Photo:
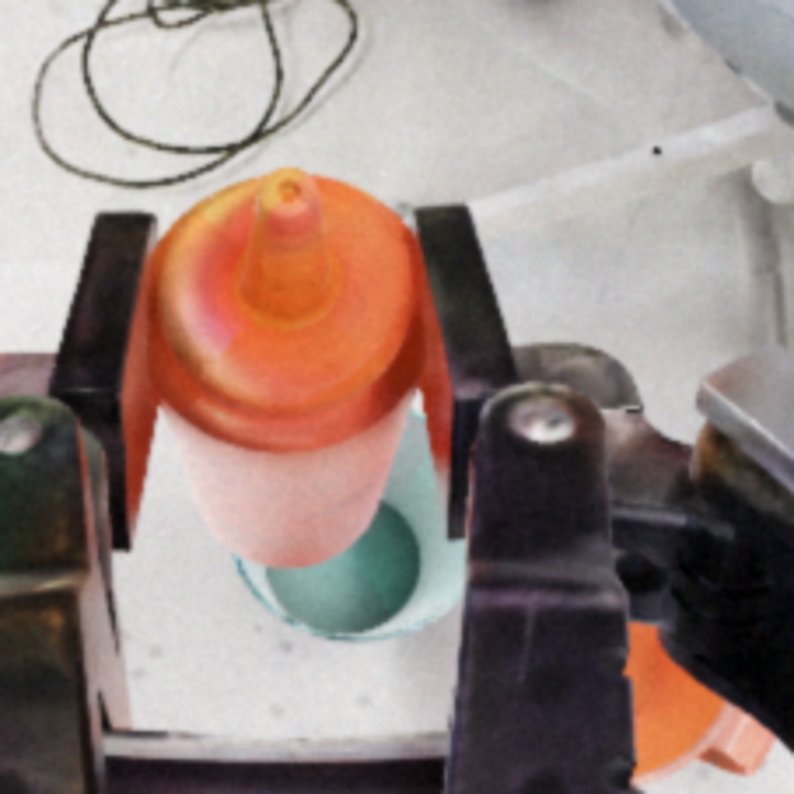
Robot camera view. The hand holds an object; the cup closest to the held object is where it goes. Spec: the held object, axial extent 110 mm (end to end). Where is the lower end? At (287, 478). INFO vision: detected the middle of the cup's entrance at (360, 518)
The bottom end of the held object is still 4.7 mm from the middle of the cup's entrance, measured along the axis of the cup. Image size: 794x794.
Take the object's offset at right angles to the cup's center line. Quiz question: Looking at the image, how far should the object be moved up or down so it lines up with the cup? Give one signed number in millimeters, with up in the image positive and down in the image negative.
-6.7 mm
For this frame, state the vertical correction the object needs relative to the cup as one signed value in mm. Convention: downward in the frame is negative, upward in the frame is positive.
-6.7 mm
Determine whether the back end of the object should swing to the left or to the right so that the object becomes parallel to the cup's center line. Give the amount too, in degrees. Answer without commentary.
left, 1°
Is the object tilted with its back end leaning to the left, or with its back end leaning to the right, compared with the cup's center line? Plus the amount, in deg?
right, 1°
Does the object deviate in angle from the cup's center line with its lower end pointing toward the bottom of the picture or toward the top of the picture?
up
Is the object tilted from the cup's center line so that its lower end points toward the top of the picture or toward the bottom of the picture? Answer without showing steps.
up
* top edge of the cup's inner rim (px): (358, 401)
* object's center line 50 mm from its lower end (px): (295, 420)
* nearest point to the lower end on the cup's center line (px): (361, 513)
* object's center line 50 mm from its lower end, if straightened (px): (289, 403)
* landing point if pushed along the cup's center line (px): (287, 483)
